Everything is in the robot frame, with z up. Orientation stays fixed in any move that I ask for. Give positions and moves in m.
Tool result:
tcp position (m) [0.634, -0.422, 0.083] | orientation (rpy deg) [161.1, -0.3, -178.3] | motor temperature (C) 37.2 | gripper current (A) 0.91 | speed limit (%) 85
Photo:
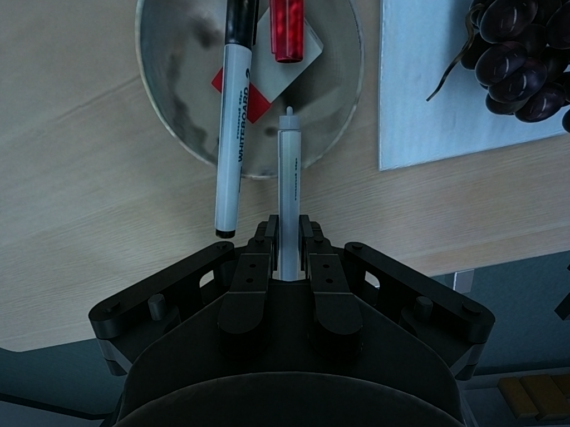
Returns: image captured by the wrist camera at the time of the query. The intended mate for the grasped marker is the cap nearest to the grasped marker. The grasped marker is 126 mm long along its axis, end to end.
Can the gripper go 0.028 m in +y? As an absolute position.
[0.634, -0.394, 0.083]
